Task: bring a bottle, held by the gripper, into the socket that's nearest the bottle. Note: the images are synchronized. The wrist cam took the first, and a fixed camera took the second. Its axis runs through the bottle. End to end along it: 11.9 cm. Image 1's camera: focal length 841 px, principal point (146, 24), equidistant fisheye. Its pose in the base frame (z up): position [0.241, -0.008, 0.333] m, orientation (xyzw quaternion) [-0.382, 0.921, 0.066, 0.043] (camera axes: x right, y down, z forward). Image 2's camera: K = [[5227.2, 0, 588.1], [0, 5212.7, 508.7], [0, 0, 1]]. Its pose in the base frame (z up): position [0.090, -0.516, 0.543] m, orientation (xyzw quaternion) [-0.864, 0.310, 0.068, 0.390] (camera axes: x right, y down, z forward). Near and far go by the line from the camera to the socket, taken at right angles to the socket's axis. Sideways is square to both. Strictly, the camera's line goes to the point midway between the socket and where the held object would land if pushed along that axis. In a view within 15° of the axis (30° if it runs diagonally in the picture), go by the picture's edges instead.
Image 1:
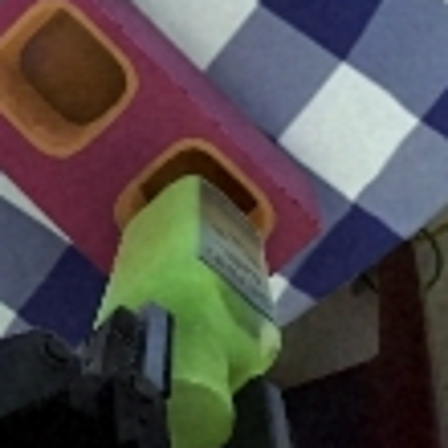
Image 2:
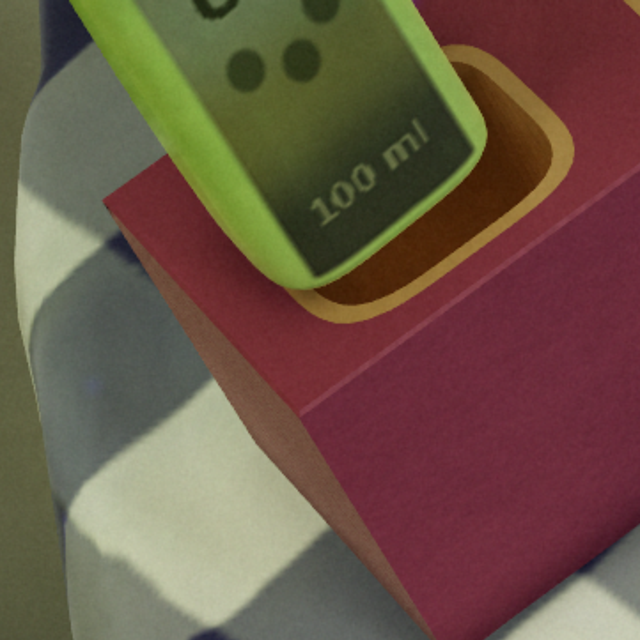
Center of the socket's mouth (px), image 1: (194, 216)
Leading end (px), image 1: (192, 239)
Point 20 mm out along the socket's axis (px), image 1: (189, 235)
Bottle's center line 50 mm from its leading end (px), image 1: (189, 301)
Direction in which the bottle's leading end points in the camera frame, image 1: [0.06, -0.11, 0.99]
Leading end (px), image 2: (348, 169)
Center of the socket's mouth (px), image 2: (401, 181)
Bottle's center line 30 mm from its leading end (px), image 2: (258, 38)
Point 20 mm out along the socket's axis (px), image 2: (348, 87)
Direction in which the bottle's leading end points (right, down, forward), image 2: [0.39, 0.58, 0.71]
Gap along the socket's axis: 3.1 mm
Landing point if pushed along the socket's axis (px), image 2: (356, 183)
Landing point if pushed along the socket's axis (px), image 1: (192, 236)

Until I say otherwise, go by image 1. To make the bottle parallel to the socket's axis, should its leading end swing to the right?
Yes

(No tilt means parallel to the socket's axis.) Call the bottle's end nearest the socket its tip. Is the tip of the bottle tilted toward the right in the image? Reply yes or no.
no

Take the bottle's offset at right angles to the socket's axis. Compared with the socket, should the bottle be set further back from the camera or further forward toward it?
Further forward

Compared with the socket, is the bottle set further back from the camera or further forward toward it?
Further back

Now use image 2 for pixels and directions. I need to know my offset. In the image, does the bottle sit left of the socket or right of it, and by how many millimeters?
Left of it, 5.9 mm

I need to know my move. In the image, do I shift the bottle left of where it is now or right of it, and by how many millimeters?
Right of it, 5.9 mm

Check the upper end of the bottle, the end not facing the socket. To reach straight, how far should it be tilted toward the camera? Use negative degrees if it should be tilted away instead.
-2°

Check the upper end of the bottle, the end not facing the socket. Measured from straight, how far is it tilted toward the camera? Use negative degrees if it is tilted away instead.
2°
